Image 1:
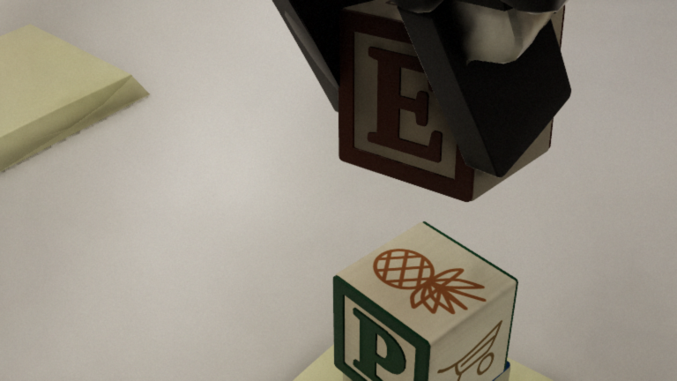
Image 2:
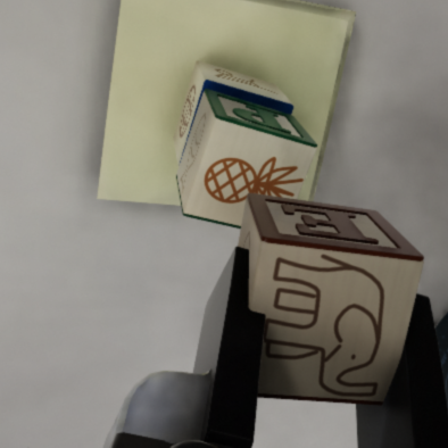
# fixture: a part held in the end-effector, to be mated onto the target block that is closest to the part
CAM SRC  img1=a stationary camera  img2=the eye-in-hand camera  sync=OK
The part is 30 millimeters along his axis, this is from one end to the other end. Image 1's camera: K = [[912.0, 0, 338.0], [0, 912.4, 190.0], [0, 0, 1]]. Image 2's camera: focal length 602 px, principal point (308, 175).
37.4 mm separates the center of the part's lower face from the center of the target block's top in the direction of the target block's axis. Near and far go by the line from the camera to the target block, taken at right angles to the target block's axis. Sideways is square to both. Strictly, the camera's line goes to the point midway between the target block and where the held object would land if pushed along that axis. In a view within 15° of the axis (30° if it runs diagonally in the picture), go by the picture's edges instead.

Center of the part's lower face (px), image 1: (445, 155)
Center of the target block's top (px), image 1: (425, 277)
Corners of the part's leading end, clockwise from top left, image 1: (337, 160), (425, 115), (550, 150), (470, 204)
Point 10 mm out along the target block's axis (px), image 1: (427, 242)
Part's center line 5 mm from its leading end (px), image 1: (446, 131)
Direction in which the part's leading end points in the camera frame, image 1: [0.01, 0.90, 0.44]
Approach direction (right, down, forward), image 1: [0.01, 0.80, 0.59]
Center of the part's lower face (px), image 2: (301, 264)
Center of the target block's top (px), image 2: (251, 180)
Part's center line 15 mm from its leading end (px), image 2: (314, 292)
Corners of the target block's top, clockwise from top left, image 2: (216, 114), (319, 145), (282, 239), (181, 216)
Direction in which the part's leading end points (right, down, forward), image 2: [-0.18, -0.23, 0.96]
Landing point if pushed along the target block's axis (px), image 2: (267, 197)
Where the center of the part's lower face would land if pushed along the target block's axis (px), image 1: (434, 298)
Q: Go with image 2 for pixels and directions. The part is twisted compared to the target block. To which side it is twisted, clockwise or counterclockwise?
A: Counterclockwise
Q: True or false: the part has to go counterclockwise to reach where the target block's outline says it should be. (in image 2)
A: False.
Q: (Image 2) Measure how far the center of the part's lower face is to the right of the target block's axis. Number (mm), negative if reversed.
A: 2
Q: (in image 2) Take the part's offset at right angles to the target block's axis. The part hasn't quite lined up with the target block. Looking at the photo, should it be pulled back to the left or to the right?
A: It should be pulled back to the left.
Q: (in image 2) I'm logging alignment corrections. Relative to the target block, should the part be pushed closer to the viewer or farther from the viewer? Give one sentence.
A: It should be pushed closer to the viewer.
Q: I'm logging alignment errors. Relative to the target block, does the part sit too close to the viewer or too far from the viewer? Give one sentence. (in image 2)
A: It sits too far from the viewer.
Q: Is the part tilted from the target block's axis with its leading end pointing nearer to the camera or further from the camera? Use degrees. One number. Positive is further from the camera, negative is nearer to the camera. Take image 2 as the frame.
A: 10
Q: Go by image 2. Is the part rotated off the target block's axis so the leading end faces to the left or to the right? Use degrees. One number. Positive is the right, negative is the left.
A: 1
